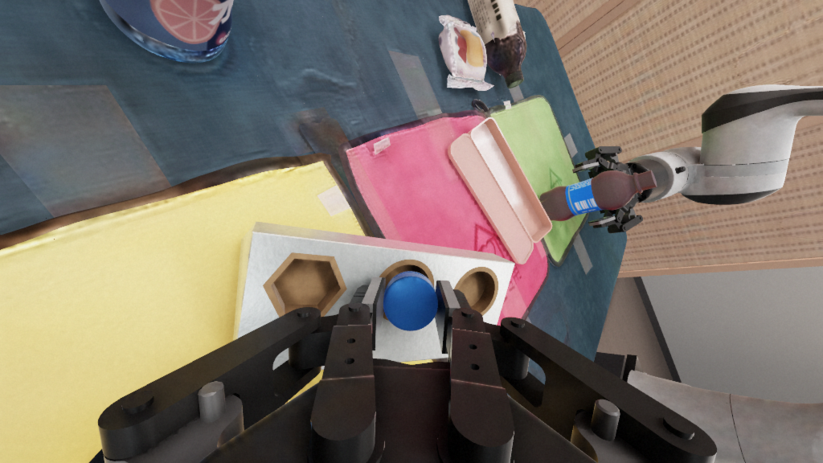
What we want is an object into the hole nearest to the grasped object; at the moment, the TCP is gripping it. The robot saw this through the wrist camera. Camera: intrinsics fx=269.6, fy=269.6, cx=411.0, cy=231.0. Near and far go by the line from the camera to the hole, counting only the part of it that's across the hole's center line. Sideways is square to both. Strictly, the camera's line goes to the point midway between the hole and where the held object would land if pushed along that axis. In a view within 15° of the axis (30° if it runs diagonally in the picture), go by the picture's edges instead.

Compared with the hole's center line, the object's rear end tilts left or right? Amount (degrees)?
9° left
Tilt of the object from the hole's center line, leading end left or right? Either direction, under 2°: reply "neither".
Right
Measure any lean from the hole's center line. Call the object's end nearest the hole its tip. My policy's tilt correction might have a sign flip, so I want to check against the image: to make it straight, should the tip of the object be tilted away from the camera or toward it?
The tip should be tilted toward the camera.
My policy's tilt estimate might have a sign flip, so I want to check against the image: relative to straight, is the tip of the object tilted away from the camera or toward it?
The tip is tilted away from the camera.
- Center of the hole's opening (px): (405, 291)
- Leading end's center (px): (410, 296)
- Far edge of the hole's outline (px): (420, 307)
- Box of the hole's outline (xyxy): [378, 264, 429, 316]
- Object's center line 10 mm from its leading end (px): (410, 300)
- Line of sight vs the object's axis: 13°
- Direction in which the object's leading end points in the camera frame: [-0.01, 0.01, 1.00]
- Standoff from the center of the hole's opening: 8.2 mm
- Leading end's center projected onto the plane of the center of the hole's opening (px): (404, 290)
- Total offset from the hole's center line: 0.7 mm
